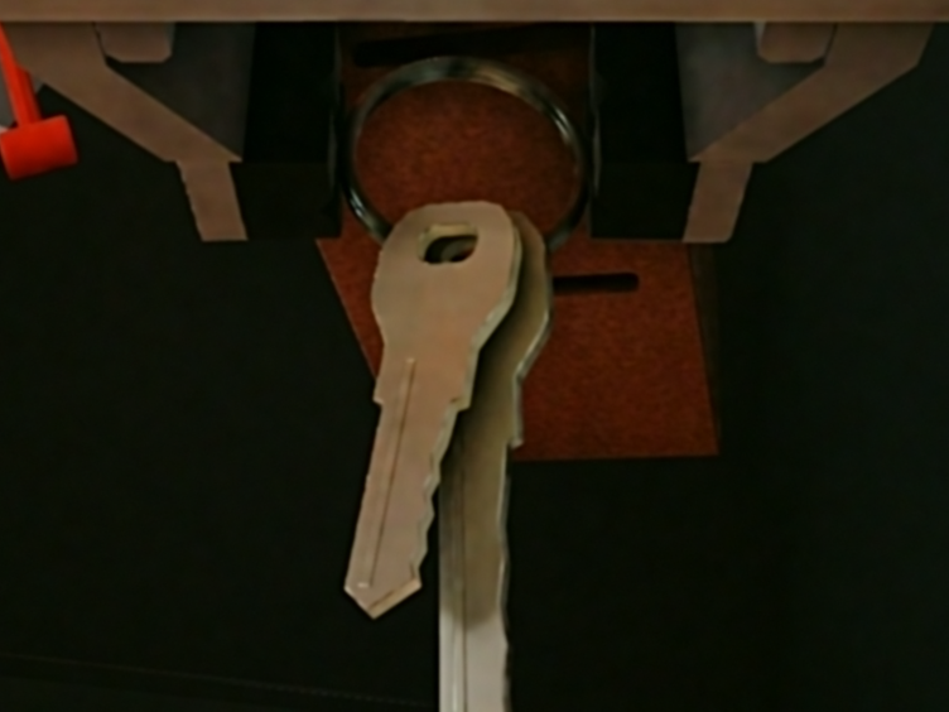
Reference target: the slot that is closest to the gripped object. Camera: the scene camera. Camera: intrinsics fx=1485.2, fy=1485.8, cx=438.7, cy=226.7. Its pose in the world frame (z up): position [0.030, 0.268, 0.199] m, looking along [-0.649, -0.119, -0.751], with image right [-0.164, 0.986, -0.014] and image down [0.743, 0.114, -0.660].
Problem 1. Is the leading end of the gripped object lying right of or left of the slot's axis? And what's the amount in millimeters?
0.5 mm right
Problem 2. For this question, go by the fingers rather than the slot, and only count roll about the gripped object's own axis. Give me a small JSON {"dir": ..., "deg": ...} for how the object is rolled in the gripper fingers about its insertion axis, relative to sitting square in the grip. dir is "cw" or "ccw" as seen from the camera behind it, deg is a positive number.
{"dir": "cw", "deg": 7.8}
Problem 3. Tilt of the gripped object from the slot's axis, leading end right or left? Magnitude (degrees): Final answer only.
3.7 degrees left
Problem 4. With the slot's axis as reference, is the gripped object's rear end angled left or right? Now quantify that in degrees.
3.7 degrees right
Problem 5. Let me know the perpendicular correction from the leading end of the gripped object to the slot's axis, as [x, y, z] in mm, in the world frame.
[0.0, -0.5, 0.1]
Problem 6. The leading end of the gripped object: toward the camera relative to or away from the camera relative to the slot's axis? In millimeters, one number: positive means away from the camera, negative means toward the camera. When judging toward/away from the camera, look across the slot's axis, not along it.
0.0
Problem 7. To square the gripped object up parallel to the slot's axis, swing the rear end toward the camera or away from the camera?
Toward
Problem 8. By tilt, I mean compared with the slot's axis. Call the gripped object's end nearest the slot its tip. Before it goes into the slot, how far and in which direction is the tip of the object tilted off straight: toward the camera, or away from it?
9.6° toward the camera
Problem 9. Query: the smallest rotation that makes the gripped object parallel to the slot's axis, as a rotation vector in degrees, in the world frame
[1, -10, -3]
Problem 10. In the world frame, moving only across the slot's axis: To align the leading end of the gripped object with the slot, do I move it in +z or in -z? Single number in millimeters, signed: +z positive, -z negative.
0.1
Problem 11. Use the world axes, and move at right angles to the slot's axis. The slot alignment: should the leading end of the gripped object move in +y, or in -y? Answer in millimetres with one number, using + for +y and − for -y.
-0.5
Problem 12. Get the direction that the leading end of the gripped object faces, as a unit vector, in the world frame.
[-0.98, -0.10, 0.17]
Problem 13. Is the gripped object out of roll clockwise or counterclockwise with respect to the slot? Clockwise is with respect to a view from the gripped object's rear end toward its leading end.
Clockwise
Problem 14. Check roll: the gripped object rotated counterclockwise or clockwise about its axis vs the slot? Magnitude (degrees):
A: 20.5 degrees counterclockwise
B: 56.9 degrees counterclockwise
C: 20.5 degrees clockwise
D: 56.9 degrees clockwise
C
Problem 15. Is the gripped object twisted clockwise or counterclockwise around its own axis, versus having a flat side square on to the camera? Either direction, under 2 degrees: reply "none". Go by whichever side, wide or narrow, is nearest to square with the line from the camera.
Clockwise
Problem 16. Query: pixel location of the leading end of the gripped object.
(471, 62)
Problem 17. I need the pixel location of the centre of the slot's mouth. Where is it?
(468, 45)
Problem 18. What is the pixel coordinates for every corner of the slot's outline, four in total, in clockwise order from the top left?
(346, 43), (588, 19), (593, 46), (355, 69)
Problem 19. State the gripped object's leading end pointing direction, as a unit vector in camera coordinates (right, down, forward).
[0.06, -0.85, 0.52]
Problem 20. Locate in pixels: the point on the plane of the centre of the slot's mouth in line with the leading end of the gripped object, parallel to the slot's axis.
(473, 45)
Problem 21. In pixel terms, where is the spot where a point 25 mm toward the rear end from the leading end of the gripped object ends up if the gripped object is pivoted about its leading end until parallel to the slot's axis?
(447, 233)
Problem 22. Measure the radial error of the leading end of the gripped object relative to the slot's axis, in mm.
0.5
